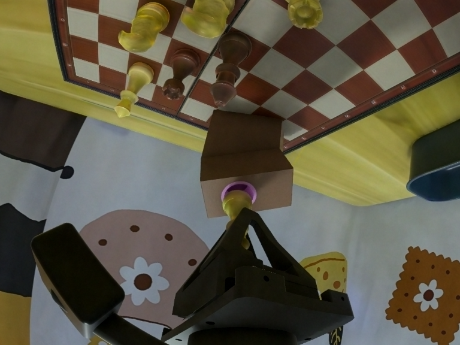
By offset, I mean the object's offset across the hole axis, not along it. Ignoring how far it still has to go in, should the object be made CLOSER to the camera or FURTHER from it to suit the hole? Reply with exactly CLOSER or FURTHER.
CLOSER
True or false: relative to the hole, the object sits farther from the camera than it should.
True
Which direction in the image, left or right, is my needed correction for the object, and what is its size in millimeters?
Right, 2.2 mm
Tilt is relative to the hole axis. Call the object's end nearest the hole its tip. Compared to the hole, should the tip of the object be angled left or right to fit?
Left.
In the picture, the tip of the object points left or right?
right
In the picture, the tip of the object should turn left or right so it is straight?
left
